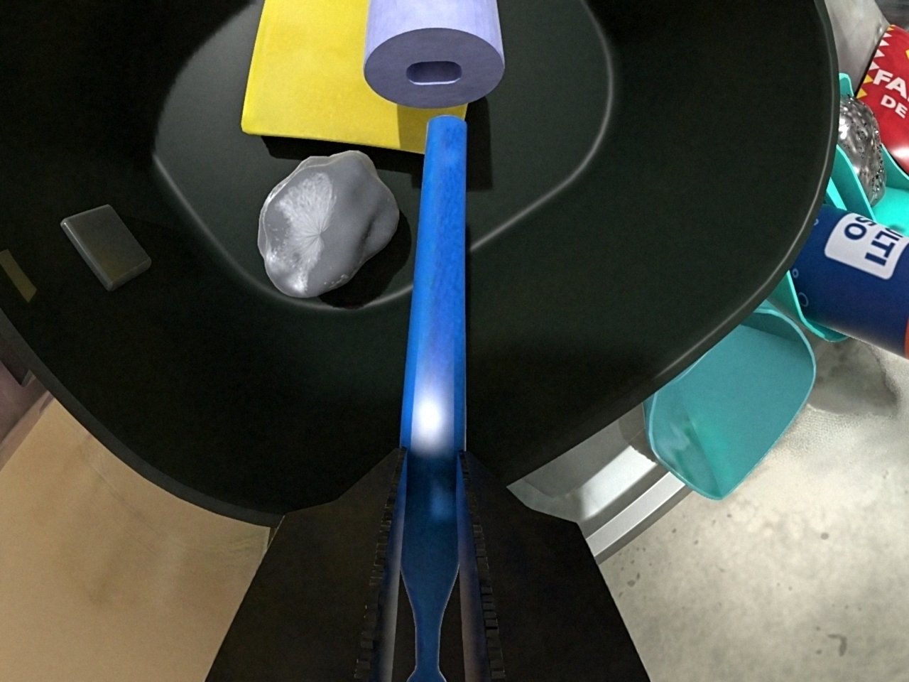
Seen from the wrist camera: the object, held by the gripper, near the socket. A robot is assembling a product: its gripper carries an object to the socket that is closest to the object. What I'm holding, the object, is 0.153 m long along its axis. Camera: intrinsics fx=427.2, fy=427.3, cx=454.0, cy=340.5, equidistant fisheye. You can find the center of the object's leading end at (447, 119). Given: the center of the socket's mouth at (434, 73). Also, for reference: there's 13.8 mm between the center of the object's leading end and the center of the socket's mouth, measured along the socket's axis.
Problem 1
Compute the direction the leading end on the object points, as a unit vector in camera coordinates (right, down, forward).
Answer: [0.03, -0.99, 0.10]
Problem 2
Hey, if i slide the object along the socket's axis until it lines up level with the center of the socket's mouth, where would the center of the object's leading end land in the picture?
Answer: (445, 73)
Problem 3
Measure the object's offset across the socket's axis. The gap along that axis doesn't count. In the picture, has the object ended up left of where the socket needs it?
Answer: No
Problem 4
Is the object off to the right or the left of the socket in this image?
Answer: The right
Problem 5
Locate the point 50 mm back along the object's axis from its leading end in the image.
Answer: (438, 337)
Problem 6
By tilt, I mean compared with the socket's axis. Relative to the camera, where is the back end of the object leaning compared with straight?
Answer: Toward the camera
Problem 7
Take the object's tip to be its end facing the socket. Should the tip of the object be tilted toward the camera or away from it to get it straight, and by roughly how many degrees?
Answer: Toward the camera, 4°
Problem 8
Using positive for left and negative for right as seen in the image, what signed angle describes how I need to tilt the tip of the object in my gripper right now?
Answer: 4°
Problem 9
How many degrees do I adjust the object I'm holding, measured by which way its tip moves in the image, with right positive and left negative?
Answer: -4°
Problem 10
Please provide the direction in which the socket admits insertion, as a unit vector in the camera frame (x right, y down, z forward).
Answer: [-0.04, -1.00, 0.04]
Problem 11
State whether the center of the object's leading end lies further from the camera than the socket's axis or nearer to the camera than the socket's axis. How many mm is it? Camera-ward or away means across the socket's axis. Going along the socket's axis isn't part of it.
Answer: further, 0.5 mm
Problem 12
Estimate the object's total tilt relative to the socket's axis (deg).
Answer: 5 degrees
